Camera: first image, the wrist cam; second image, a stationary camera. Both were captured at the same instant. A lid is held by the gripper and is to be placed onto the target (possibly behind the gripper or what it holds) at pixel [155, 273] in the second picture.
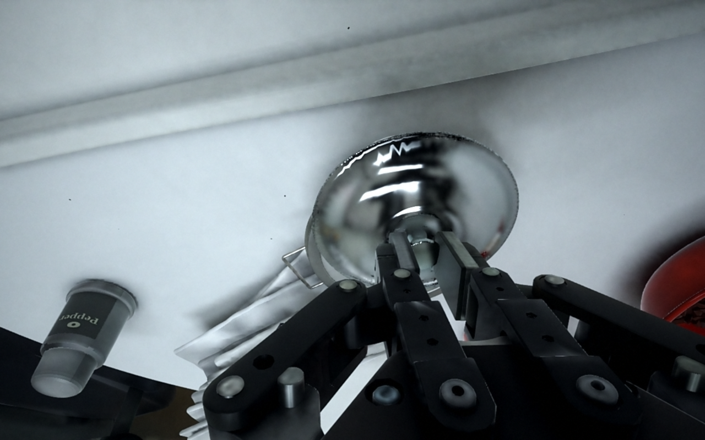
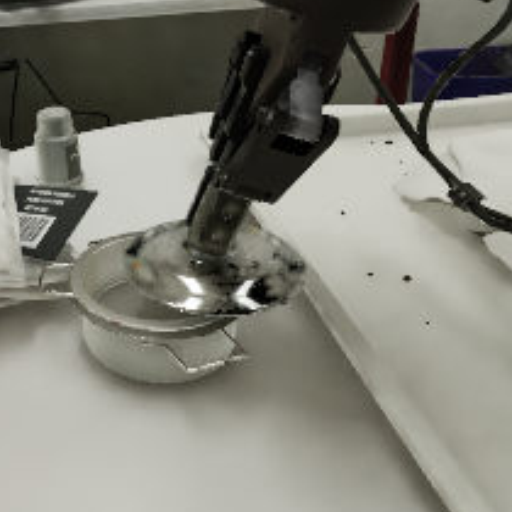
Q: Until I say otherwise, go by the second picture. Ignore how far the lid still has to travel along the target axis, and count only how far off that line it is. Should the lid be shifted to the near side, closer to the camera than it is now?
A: No
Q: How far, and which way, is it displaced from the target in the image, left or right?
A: 28.8 mm right
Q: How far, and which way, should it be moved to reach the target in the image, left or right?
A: 28.8 mm left
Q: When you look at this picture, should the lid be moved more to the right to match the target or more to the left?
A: left
